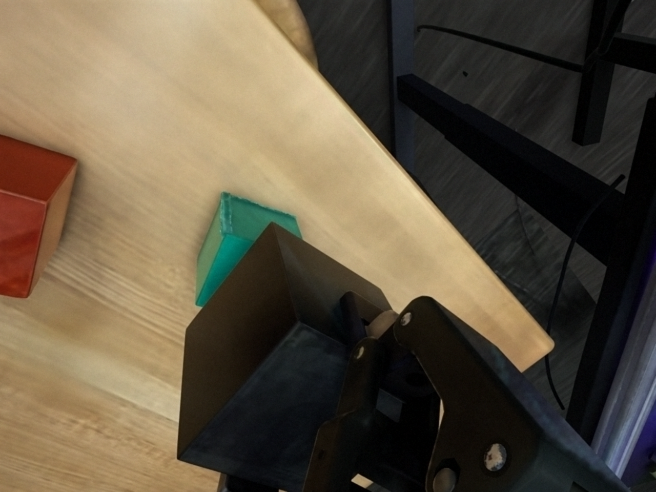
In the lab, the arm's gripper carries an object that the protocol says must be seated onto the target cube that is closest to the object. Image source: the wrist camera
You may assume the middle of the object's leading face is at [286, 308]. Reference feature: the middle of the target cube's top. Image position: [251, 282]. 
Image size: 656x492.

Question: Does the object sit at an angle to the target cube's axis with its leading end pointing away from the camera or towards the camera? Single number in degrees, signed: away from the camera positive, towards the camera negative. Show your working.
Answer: Leading end at [286, 308]
50 mm back along its center line: [305, 388]
If it were straight, that would be at [306, 390]
The difference has a component of 2.3 px towards the camera
At about 1.83 px/mm, that's 2.3 / 1.83 = 1.3 mm
Its rear end leans asin(1.3 / 50) = 1° that way, so its leading end points away from the camera
=> 1
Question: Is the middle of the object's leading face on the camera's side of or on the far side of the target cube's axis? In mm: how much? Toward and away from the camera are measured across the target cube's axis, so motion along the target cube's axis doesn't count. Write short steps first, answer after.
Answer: Leading end at [286, 308], target cube at [251, 282]
Gap along the axis ≈ 20.7 mm
Pushed straight on, it lands at [280, 282]
Its miss has a component of 6.5 px away from the camera
Scale that way ≈ 1.63 px/mm
Offset = 6.5 / 1.63 = 4.0 mm
=> far side, 4.0 mm
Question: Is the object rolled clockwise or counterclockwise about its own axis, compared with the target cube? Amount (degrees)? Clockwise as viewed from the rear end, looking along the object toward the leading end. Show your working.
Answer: Across its leading end, its midline runs from [245, 355] to [330, 256]
Matched to the target cube, that would run from [259, 360] to [316, 249]
So it's rolled about 14° clockwise
=> clockwise, 14°
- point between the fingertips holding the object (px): [308, 360]
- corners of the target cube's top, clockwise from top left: [222, 231], [311, 258], [276, 325], [191, 305]
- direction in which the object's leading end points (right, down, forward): [-0.22, -0.48, 0.85]
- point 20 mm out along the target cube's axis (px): [255, 306]
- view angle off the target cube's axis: 35°
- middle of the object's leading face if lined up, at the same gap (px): [255, 307]
